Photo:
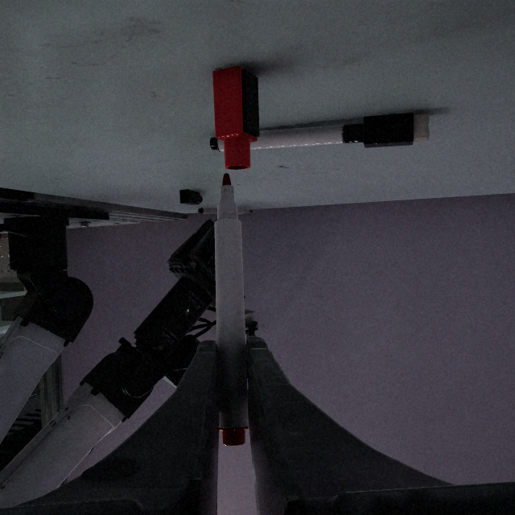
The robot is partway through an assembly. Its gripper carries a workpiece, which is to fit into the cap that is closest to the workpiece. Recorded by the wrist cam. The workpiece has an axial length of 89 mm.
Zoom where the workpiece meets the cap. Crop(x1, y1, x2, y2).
crop(180, 140, 310, 270)
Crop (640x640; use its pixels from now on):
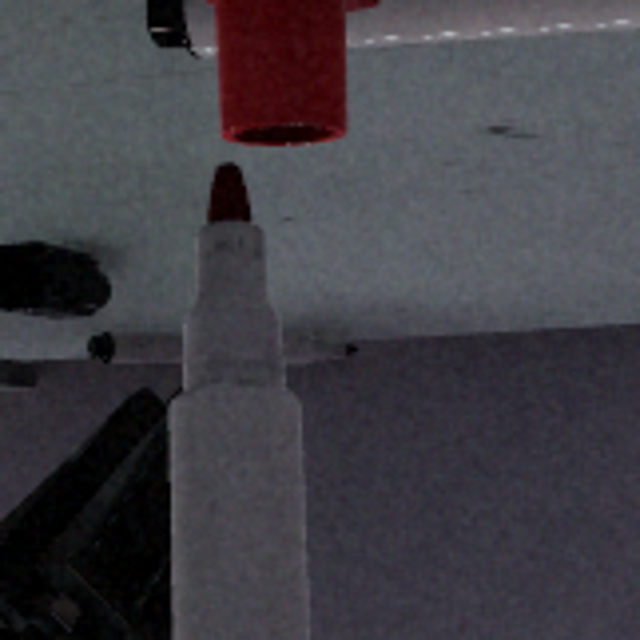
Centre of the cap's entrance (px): (284, 135)
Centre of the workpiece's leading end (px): (228, 166)
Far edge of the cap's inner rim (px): (284, 144)
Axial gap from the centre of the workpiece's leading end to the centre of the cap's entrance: 2.4 mm
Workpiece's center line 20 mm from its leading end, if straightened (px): (238, 445)
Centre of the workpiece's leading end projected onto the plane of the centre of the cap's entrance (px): (226, 132)

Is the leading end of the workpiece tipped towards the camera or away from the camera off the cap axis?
Away

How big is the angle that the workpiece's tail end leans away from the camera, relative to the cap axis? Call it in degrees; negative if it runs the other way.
-17

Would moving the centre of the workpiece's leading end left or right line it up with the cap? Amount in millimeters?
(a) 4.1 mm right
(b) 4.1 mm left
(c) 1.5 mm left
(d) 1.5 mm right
a

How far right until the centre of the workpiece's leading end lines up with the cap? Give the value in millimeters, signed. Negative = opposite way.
4.1

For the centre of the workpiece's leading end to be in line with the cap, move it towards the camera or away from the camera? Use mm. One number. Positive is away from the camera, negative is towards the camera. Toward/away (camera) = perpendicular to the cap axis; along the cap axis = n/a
1.9

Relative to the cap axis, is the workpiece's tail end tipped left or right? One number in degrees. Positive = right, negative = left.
0

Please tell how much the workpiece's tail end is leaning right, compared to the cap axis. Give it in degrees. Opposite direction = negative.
0
